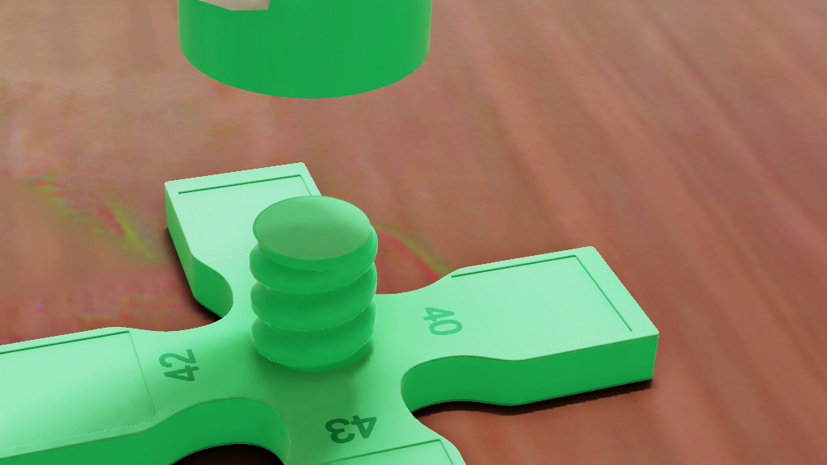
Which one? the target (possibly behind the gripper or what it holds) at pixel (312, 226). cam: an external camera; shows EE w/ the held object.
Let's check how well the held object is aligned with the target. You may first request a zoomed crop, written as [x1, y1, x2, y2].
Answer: [160, 0, 550, 390]
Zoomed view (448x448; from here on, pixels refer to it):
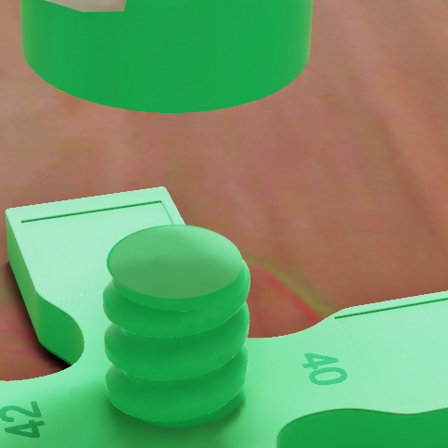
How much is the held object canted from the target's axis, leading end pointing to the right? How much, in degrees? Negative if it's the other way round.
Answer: -1
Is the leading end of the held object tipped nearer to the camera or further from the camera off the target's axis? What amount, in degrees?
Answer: 0 deg
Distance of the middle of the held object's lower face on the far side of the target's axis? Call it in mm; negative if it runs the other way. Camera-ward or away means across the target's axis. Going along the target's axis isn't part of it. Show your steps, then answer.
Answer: Leading end at [166, 43], target at [175, 259]
Gap along the axis ≈ 38.9 mm
Pushed straight on, it lands at [167, 265]
Its miss has a component of 5.2 px nearer to the camera
Scale that way ≈ 3.46 px/mm
Offset = 5.2 / 3.46 = 1.5 mm
Answer: -1.5
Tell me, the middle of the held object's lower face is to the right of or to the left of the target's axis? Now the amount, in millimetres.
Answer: 1.2 mm left
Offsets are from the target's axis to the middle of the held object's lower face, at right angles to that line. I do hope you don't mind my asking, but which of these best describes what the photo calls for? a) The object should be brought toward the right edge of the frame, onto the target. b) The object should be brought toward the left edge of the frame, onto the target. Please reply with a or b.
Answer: a
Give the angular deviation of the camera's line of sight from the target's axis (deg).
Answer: 57
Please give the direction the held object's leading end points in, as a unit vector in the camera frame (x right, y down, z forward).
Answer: [-0.05, 0.83, 0.55]
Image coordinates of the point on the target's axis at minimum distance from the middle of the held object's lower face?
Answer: [174, 38]
